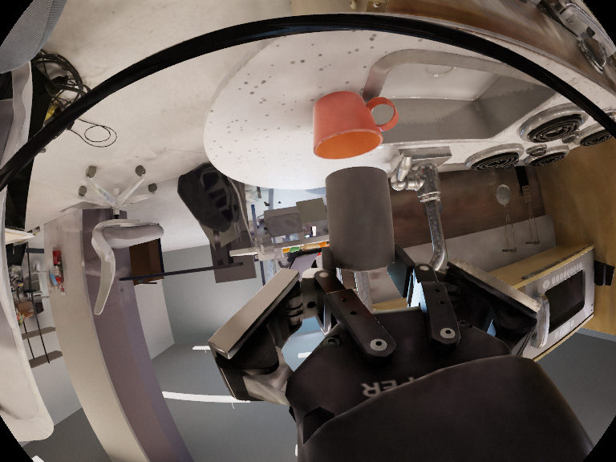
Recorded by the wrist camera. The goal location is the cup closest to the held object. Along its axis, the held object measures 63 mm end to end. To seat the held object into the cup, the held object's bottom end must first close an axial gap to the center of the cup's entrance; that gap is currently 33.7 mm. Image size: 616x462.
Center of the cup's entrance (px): (348, 146)
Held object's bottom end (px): (356, 177)
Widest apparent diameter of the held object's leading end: 62 px
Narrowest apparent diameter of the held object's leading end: 21 px
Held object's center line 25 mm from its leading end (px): (359, 213)
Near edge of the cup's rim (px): (345, 133)
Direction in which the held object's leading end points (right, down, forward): [-0.05, -0.99, 0.14]
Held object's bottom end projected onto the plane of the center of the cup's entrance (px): (346, 134)
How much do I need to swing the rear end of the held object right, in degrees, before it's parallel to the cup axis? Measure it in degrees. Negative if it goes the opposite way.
5
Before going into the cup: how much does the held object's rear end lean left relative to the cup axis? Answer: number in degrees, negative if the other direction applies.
5
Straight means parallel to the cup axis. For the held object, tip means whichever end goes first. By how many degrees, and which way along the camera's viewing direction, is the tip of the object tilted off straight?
5° away from the camera
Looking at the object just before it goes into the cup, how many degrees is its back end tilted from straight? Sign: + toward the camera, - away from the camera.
+5°
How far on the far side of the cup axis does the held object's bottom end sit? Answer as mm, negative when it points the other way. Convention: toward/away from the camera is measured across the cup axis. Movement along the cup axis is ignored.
-24.6
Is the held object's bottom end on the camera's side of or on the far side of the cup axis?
Camera's side
